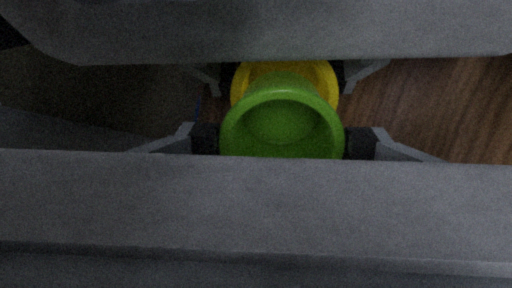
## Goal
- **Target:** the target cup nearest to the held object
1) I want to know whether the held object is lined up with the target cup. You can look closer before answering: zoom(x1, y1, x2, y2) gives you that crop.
zoom(210, 30, 380, 200)
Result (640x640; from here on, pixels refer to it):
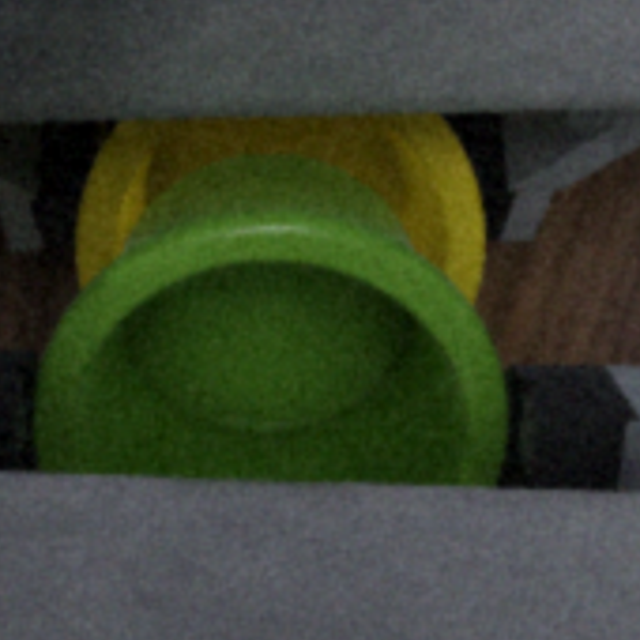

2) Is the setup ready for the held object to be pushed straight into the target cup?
No. Swing the held object's rear end 6° toward the camera, pivoting on its leading end. Move the held object 0.20 cm right and 0.33 cm toward the camera. Then push it straight in.
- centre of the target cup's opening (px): (279, 258)
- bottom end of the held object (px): (266, 298)
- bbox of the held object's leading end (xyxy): [115, 151, 419, 429]
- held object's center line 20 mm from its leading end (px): (267, 369)
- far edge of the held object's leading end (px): (276, 429)
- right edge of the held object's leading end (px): (420, 287)
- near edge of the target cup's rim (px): (267, 89)
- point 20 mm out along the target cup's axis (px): (283, 306)
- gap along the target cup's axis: 0.64 cm
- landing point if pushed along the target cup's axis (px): (265, 283)
